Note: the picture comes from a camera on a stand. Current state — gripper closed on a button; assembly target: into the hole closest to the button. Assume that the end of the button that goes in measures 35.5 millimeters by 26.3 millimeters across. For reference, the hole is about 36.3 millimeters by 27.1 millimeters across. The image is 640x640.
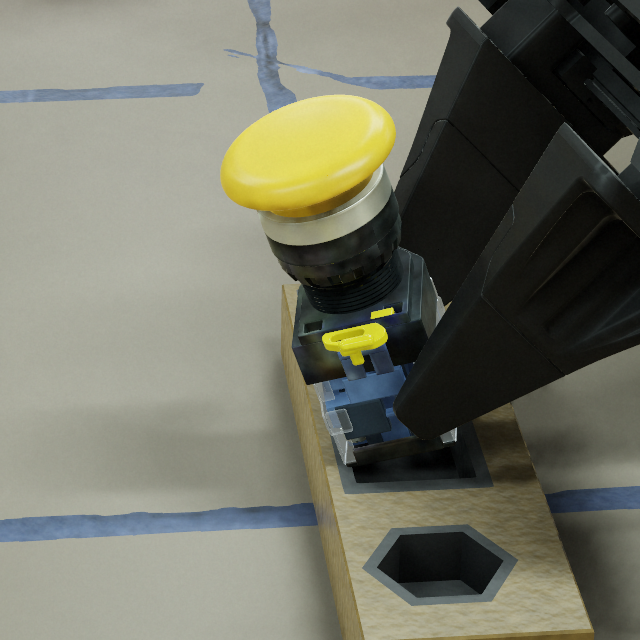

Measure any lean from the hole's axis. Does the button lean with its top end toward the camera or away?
toward
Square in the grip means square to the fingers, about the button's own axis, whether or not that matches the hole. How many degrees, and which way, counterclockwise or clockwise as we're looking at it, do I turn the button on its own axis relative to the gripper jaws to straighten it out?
19.3 degrees counterclockwise
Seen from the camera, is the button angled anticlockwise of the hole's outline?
No
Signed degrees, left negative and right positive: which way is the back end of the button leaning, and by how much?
-18.3°
